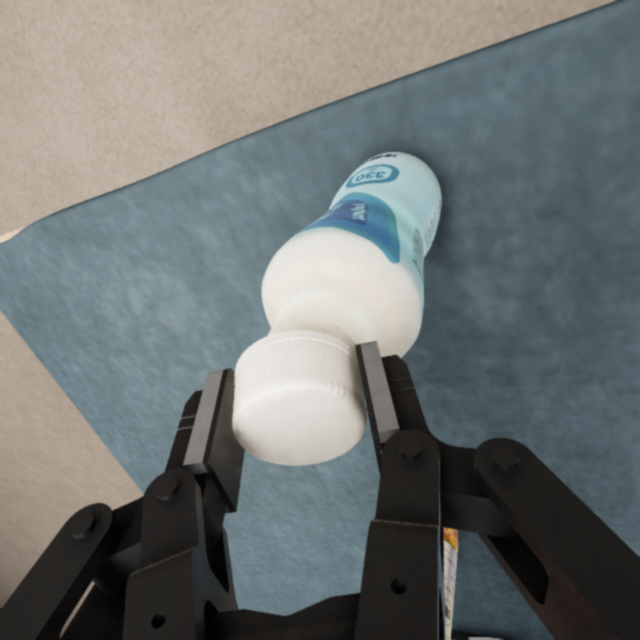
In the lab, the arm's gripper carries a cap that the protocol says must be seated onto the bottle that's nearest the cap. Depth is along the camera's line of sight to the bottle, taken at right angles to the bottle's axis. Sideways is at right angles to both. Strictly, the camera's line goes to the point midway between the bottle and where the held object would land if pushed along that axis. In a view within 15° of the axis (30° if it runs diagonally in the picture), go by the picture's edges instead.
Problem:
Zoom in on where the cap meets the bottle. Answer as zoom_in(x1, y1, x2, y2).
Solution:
zoom_in(210, 280, 400, 470)
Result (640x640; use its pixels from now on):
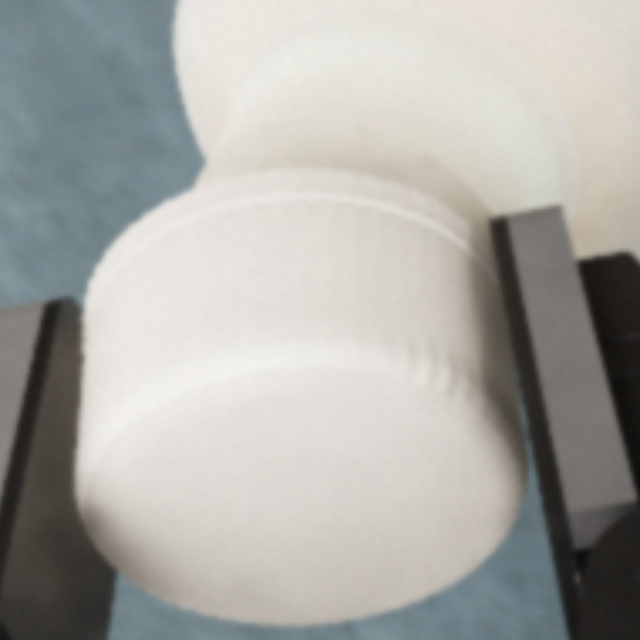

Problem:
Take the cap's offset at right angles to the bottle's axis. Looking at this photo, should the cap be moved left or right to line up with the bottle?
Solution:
It should be moved right.

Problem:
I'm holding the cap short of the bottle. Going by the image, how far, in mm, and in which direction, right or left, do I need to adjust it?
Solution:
1.7 mm, right

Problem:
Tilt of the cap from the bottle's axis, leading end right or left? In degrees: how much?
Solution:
22 degrees left

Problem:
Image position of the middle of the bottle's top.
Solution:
(347, 263)

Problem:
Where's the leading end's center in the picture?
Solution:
(297, 322)

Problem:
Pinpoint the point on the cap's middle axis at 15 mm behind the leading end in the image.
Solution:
(302, 451)

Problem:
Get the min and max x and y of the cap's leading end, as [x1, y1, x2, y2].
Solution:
[84, 167, 507, 451]

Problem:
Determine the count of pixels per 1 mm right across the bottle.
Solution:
10.0

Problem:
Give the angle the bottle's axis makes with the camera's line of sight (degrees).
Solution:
43

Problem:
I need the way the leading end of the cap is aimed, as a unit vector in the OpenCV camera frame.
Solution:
[-0.07, -0.66, 0.75]

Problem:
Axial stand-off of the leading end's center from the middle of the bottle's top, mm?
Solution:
9.9 mm

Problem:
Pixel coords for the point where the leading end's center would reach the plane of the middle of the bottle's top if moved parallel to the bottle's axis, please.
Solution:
(331, 258)

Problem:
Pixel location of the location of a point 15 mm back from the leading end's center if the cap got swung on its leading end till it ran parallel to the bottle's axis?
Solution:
(240, 433)
